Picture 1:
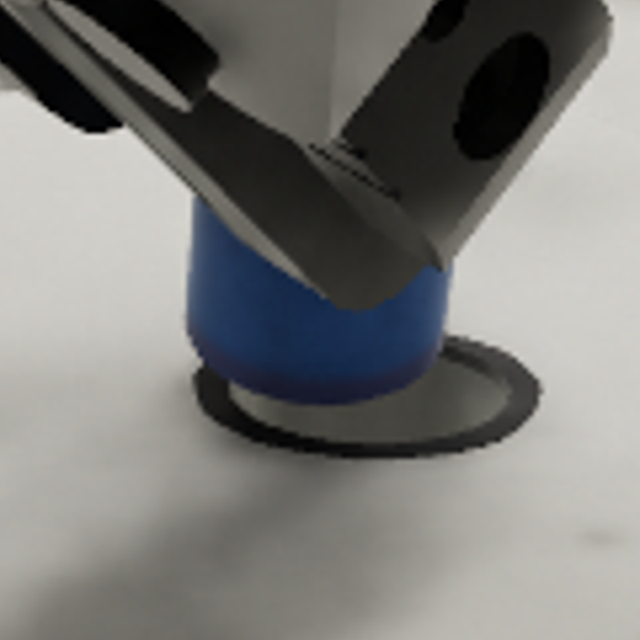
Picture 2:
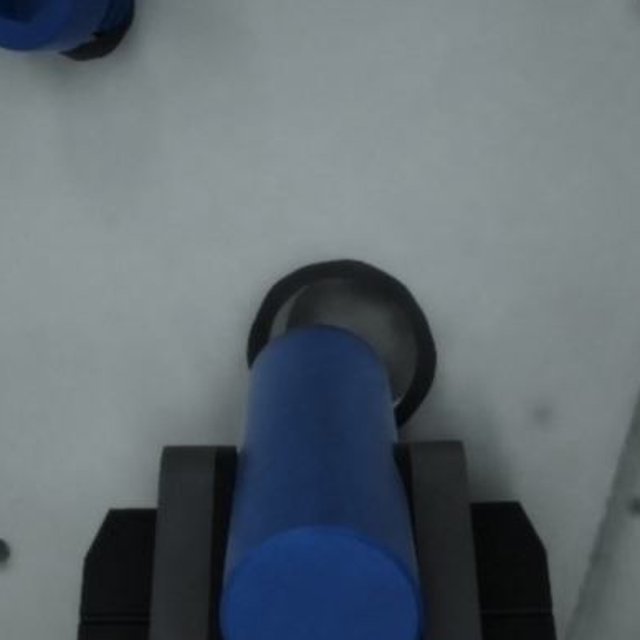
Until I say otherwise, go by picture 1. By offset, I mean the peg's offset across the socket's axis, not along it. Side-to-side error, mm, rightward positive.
-3.6 mm

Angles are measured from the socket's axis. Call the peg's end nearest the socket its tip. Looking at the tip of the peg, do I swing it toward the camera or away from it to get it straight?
Toward

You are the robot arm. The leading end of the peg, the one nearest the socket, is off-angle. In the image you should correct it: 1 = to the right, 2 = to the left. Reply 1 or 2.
1

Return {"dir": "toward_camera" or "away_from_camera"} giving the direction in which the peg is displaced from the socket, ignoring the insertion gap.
{"dir": "toward_camera"}

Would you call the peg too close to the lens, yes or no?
Yes

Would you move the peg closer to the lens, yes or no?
No
